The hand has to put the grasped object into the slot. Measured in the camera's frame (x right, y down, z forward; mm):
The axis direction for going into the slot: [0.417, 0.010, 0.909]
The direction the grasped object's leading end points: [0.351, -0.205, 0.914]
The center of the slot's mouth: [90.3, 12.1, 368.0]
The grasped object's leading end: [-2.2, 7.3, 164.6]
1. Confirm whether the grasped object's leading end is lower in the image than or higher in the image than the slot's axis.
higher
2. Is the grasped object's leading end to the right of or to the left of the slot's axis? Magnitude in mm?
0.7 mm right
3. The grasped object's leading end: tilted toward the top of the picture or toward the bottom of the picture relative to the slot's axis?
up
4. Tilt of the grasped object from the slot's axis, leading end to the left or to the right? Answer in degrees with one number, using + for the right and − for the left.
-3
